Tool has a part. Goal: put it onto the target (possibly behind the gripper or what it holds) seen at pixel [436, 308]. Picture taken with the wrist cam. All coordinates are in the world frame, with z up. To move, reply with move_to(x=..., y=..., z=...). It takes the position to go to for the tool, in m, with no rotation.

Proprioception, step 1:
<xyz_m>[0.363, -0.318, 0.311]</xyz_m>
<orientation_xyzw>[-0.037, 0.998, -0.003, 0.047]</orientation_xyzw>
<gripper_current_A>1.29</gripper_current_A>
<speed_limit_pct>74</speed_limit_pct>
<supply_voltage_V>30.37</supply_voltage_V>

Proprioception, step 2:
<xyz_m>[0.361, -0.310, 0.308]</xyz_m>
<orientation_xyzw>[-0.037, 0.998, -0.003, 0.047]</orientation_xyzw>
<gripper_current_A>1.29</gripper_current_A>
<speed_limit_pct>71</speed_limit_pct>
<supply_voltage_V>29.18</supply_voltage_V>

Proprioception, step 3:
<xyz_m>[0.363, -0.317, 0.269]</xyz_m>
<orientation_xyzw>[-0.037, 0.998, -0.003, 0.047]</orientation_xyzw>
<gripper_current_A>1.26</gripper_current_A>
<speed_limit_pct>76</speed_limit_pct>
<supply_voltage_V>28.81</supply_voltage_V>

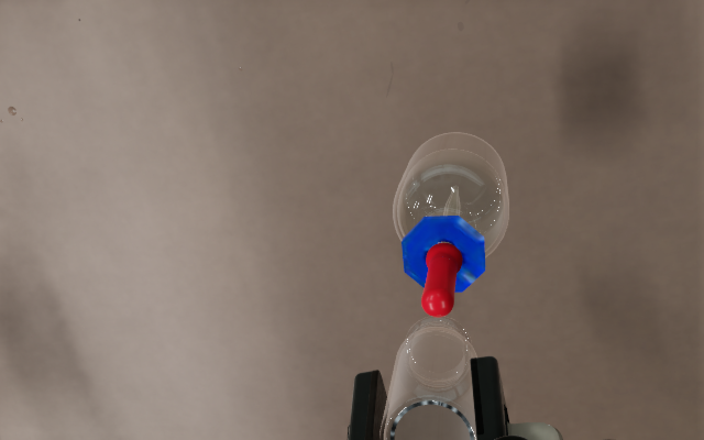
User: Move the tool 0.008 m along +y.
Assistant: move_to(x=0.363, y=-0.309, z=0.269)
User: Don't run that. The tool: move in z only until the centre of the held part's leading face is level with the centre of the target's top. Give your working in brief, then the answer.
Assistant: Now at [0.363, -0.317, 0.269]
Move by [0.000, 0.000, -0.030]
x: 0.363 + 0.000 = 0.363
y: -0.317 + 0.000 = -0.317
z: 0.269 - 0.030 = 0.239
=> move_to(x=0.363, y=-0.317, z=0.239)
